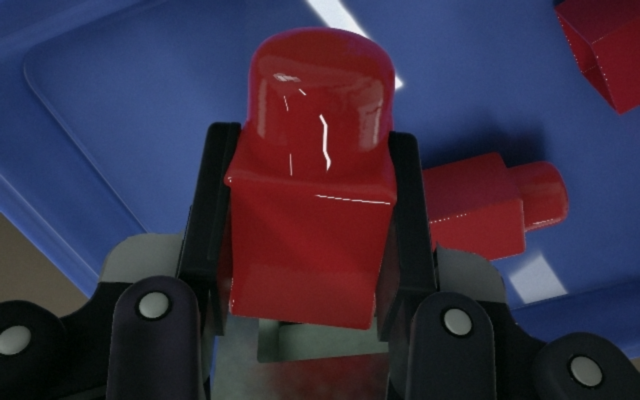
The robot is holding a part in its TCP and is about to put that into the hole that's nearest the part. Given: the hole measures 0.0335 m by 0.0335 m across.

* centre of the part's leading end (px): (307, 271)
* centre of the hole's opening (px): (325, 300)
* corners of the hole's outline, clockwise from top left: (263, 259), (382, 247), (400, 350), (256, 363)
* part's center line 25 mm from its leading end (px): (313, 189)
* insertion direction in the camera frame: [0.10, 0.76, 0.64]

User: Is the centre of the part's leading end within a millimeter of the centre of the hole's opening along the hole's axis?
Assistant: no
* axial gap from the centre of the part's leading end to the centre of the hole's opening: 11 mm
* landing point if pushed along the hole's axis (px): (312, 301)
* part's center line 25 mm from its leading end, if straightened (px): (293, 191)

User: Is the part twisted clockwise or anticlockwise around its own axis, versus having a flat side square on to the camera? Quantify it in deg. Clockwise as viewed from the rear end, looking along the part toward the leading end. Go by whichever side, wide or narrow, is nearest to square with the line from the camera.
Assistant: 2 degrees clockwise

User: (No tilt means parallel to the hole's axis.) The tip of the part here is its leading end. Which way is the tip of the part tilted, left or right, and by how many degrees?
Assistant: Left, 10 degrees

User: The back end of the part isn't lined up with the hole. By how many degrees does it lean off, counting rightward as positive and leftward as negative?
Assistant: +10°

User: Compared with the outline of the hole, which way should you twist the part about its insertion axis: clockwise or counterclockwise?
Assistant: Twist it counterclockwise.

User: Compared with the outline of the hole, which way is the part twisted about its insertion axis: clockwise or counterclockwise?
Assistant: It's twisted clockwise.

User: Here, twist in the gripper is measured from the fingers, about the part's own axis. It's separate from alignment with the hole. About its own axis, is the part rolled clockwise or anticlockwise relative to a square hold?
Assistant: clockwise

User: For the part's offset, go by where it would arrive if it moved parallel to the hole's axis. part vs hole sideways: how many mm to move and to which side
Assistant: 3 mm, right

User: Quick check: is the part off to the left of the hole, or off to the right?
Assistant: It's off to the left.
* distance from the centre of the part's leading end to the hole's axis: 3 mm
